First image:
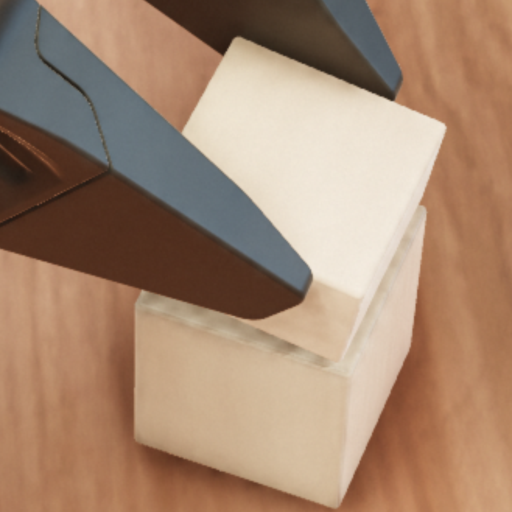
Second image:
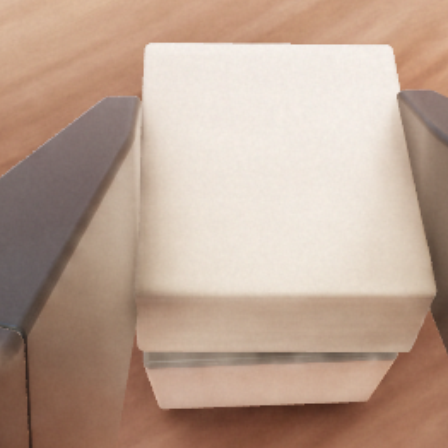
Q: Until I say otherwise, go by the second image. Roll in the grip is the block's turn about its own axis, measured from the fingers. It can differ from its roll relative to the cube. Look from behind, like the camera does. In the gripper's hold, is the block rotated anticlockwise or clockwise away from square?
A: It's rotated clockwise by 2 degrees.
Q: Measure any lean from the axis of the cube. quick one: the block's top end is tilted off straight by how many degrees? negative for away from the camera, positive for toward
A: -9°
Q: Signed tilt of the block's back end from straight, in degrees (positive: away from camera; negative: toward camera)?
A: +9°
